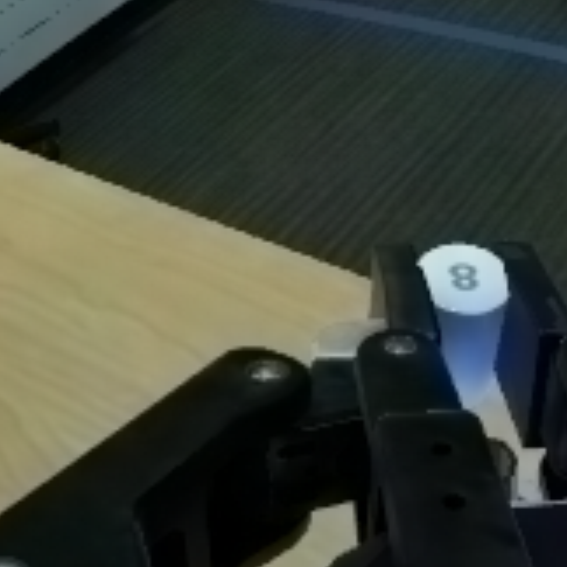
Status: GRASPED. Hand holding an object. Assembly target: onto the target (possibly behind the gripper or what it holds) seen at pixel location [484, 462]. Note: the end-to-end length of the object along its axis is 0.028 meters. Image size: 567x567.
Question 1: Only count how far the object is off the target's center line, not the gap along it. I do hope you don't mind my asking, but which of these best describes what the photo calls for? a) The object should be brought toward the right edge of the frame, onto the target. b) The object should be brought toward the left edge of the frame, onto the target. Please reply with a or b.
a
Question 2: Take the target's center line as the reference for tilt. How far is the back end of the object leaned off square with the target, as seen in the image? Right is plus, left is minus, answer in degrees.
12°
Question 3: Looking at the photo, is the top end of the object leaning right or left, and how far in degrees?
Right, 12°
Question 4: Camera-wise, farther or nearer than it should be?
Farther
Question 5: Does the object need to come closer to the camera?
Yes.
